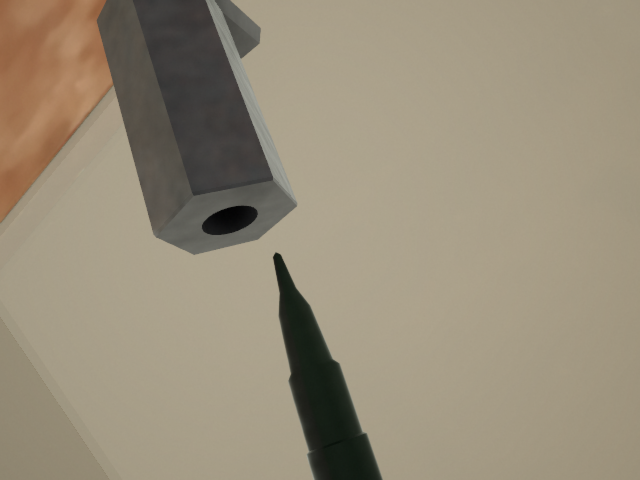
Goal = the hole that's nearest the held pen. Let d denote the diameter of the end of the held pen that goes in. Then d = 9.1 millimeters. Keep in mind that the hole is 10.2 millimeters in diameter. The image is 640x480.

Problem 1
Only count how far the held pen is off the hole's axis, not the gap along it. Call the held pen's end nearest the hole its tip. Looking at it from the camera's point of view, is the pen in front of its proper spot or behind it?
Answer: behind
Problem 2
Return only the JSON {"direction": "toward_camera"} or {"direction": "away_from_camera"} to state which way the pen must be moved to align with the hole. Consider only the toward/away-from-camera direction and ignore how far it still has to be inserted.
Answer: {"direction": "toward_camera"}
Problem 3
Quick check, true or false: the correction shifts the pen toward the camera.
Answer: True
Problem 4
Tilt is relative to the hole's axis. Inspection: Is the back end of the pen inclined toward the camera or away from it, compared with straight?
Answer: The back end is inclined 1.6° toward the camera.
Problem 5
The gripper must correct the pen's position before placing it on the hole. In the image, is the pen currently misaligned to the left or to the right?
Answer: To the right
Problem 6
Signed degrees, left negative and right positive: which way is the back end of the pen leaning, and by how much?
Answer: -2.1°
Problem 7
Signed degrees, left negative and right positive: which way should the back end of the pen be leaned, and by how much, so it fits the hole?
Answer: +2.1°
